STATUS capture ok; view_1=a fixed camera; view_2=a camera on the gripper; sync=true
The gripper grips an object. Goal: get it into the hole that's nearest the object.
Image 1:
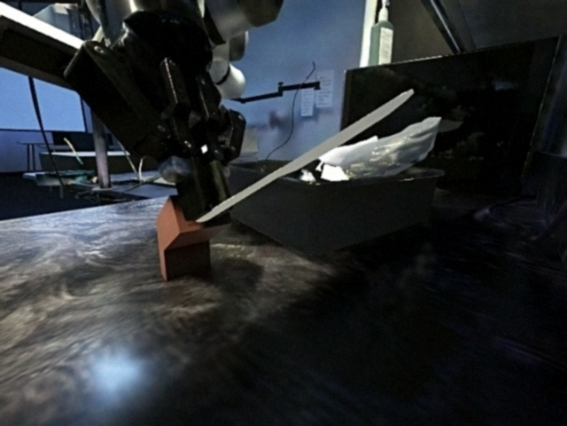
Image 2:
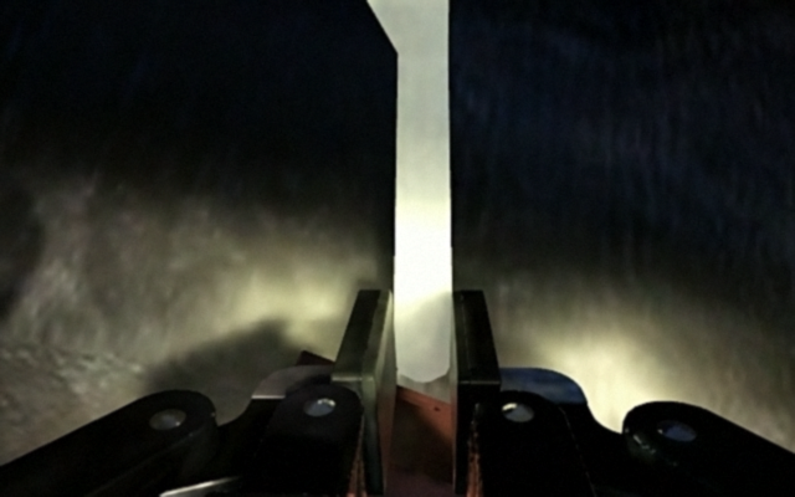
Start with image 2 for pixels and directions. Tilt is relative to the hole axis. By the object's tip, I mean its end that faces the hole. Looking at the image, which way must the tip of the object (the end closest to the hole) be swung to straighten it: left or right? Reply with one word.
left

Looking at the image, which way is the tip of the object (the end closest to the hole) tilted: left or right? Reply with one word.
right

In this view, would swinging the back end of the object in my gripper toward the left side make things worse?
Yes

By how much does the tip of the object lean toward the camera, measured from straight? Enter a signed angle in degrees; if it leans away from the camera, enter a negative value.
-8°

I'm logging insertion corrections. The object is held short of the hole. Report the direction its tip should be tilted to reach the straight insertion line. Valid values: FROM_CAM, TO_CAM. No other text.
TO_CAM

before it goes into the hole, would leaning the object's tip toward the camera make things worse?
no
